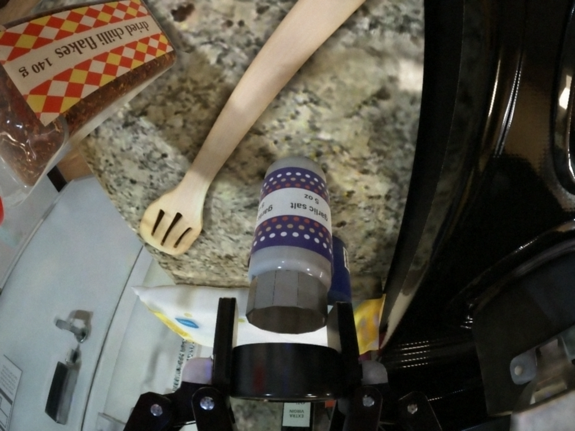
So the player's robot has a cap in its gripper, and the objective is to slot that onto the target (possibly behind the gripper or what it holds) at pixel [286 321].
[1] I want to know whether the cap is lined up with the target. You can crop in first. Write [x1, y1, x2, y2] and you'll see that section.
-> [170, 230, 370, 430]
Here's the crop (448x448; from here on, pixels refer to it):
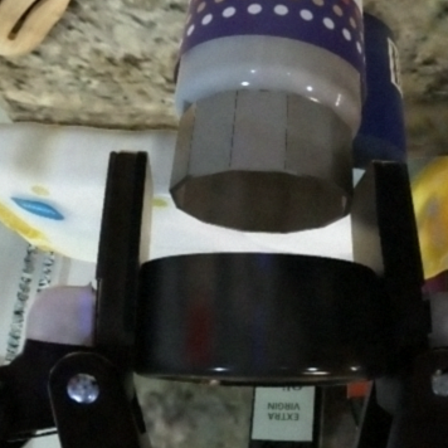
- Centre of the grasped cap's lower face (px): (255, 276)
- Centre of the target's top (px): (260, 205)
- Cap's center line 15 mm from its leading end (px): (257, 352)
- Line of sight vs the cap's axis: 77°
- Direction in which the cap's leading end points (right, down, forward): [-0.02, -0.73, 0.68]
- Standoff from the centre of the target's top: 17.7 mm
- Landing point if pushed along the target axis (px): (260, 193)
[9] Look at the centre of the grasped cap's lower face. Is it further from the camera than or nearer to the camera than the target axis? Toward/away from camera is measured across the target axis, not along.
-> Nearer
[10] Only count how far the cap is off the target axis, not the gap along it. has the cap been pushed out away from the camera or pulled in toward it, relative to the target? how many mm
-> pulled in toward the camera, 6.9 mm
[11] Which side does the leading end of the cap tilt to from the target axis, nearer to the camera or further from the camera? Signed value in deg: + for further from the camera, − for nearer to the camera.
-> -1
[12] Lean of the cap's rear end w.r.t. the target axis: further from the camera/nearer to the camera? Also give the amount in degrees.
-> 1° further
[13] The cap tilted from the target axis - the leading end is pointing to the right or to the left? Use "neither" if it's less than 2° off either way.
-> Left
